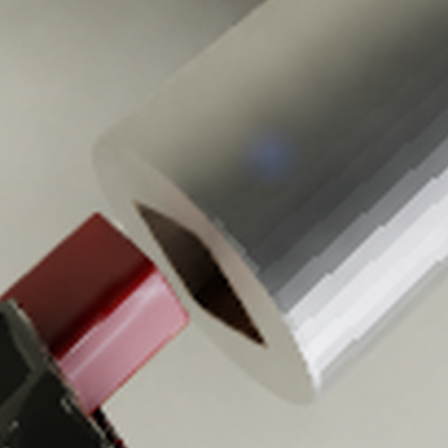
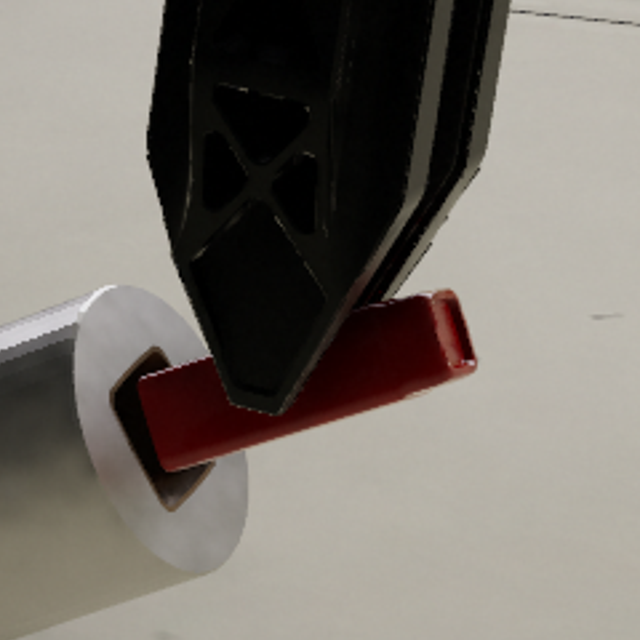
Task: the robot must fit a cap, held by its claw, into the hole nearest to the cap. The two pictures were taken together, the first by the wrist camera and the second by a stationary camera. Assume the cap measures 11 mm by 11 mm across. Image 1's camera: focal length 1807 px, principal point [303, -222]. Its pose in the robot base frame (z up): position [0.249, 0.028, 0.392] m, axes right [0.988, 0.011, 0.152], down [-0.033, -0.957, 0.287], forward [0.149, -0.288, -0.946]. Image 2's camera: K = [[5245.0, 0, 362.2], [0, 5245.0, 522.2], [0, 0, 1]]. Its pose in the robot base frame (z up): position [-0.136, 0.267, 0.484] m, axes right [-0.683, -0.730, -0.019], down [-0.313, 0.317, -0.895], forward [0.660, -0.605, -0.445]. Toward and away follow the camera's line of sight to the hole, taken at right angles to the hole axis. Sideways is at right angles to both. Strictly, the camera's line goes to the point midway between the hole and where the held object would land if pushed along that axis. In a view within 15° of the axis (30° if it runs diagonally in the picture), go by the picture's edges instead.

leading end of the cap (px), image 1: [143, 264]
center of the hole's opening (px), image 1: [199, 273]
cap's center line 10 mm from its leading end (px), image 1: [63, 338]
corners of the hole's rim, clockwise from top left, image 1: [130, 198], [201, 236], [270, 350], [196, 306]
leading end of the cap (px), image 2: [168, 421]
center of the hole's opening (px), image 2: [163, 428]
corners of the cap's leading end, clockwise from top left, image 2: [132, 377], [175, 368], [203, 463], [162, 475]
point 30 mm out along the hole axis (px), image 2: [389, 347]
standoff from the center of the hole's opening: 4.8 mm
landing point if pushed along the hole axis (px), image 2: [133, 433]
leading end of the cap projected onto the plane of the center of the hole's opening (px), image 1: [181, 232]
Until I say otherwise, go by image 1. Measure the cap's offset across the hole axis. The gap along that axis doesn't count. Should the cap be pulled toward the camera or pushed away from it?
pushed
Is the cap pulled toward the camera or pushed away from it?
pulled
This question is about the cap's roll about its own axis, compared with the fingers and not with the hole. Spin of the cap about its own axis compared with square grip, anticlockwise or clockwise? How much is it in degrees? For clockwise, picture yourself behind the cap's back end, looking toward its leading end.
9° clockwise
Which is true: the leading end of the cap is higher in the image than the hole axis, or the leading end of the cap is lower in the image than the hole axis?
higher
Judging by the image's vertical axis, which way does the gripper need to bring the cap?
Down
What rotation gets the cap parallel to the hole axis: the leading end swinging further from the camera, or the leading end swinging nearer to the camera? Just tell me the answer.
further
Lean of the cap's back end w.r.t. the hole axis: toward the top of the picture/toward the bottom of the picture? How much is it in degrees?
2° down
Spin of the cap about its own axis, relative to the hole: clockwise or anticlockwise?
clockwise
